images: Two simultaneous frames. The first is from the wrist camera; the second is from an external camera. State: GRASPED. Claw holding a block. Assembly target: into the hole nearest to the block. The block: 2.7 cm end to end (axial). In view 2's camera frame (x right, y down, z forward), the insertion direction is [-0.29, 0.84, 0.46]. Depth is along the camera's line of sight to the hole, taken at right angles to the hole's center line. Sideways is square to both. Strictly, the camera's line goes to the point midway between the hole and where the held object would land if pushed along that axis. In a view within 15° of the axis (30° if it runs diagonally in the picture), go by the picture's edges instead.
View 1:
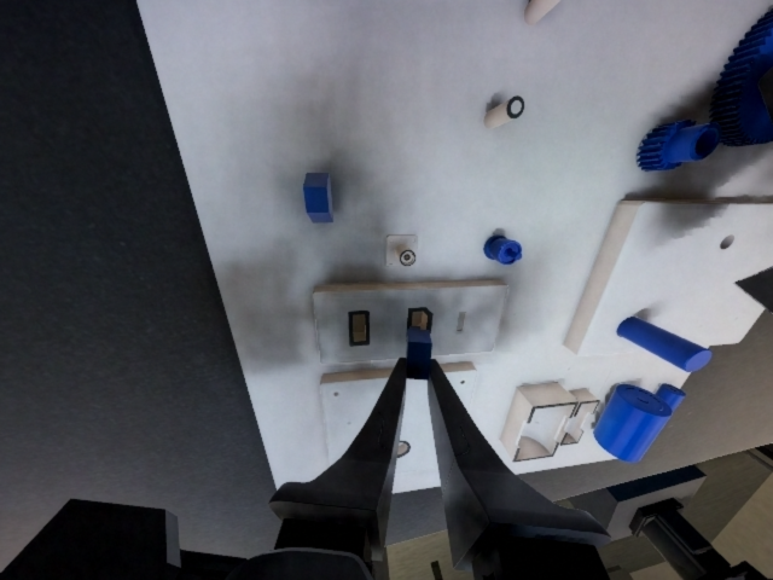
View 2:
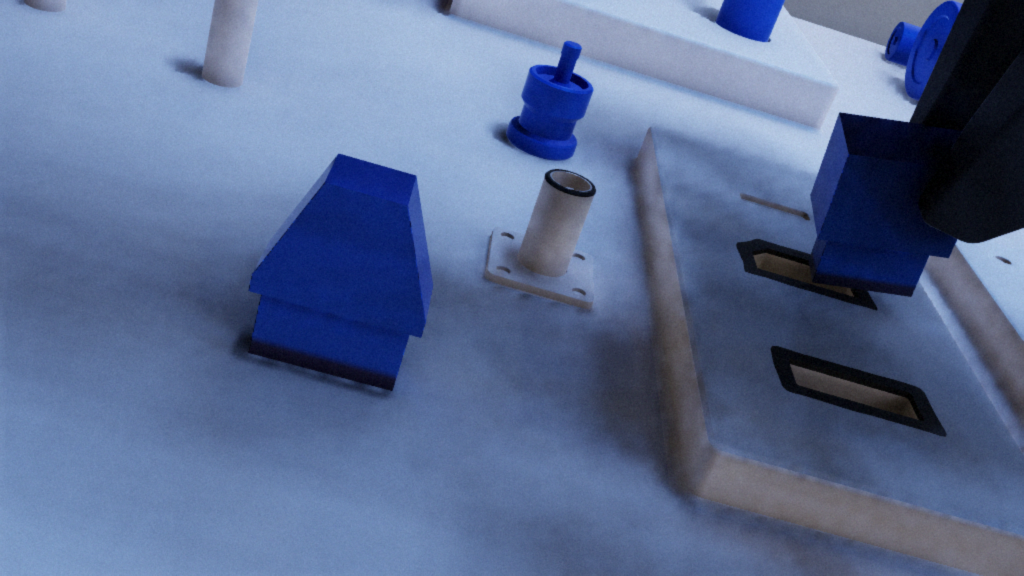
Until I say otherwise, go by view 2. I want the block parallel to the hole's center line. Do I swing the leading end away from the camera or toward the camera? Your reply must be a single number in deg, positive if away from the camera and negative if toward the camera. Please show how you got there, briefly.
If it were straight, the block would be seen about 70° from end-on
It's seen about 55° from end-on
Its rear end leans 70 - 55 = 15° toward the camera, so its leading end points away from the camera
Final answer: -15
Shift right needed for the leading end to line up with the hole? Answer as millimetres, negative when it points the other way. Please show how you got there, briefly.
Leading end at [858, 274], hole at [803, 270]
Gap along the axis ≈ 3.0 mm
Pushed straight in, it lands at [850, 289]
Its miss has a component of 51.3 px right
Scale that way ≈ 6.03 px/mm
Offset = 51.3 / 6.03 = 8.5 mm
Final answer: -8.5
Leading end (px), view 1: [416, 338]
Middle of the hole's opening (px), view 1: [419, 324]
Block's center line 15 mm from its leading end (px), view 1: [417, 350]
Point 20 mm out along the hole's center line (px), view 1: [429, 344]
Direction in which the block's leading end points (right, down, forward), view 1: [0.08, -0.23, 0.97]
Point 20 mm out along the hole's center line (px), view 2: [853, 166]
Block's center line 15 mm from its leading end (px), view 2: [886, 203]
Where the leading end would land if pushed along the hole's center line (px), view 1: [415, 335]
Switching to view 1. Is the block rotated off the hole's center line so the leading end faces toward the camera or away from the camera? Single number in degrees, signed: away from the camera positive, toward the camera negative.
+14
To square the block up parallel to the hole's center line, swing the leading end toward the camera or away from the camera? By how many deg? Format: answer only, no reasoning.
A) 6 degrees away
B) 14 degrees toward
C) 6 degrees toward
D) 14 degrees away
B
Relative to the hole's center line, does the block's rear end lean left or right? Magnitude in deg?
7 degrees left
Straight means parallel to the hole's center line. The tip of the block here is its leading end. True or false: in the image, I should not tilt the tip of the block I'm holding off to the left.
False
